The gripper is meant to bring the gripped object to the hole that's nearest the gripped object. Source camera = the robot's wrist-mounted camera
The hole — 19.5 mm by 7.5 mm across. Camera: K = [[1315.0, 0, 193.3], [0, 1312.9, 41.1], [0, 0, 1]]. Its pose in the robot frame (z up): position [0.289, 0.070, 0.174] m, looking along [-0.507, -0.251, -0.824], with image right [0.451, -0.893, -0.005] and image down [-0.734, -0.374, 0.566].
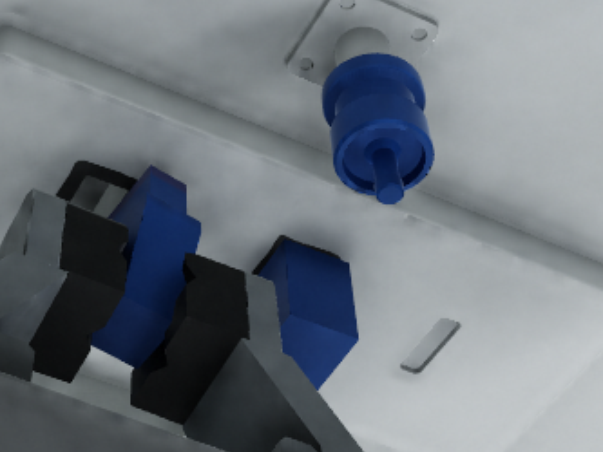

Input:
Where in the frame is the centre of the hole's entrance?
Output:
[82, 224]
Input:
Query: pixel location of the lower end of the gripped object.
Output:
[134, 215]
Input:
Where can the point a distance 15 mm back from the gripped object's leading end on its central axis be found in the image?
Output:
[131, 278]
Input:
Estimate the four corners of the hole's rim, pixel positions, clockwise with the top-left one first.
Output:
[86, 173], [130, 190], [79, 271], [36, 256]
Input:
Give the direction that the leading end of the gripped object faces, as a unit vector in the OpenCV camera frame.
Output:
[-0.01, -0.48, 0.87]
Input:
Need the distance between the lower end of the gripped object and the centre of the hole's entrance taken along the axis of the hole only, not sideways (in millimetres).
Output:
4.1
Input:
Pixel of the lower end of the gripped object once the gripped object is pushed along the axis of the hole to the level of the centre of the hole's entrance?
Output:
[135, 198]
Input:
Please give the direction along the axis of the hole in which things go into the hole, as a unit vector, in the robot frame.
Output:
[0.00, 0.00, -1.00]
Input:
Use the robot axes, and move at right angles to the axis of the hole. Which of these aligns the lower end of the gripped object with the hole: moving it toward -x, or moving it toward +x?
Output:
-x
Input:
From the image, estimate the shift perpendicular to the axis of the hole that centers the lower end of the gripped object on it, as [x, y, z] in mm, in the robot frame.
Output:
[-8.7, 5.2, 0.0]
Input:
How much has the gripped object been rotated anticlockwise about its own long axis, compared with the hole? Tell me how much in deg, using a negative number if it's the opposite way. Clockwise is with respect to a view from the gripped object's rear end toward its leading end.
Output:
-8
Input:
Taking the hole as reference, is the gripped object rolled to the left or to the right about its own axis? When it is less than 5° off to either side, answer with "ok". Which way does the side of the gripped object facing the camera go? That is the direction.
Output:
Right
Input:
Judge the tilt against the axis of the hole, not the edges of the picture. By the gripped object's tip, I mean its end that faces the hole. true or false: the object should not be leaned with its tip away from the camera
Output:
true
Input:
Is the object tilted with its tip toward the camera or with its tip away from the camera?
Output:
It's tilted 6° with its tip away from the camera.
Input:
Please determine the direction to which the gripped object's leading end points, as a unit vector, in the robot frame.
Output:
[-0.09, -0.03, -1.00]
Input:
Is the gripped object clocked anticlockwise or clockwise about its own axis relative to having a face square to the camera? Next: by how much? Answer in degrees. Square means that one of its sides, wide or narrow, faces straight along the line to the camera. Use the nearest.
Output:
32° clockwise
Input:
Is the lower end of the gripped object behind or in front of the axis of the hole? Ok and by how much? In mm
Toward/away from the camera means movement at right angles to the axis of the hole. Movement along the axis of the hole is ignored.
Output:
6.3 mm in front
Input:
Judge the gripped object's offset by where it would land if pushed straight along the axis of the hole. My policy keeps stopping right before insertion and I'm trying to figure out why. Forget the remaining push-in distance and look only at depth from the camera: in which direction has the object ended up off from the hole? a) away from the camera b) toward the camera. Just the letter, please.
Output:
b
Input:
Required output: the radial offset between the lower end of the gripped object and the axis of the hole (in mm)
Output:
10.1
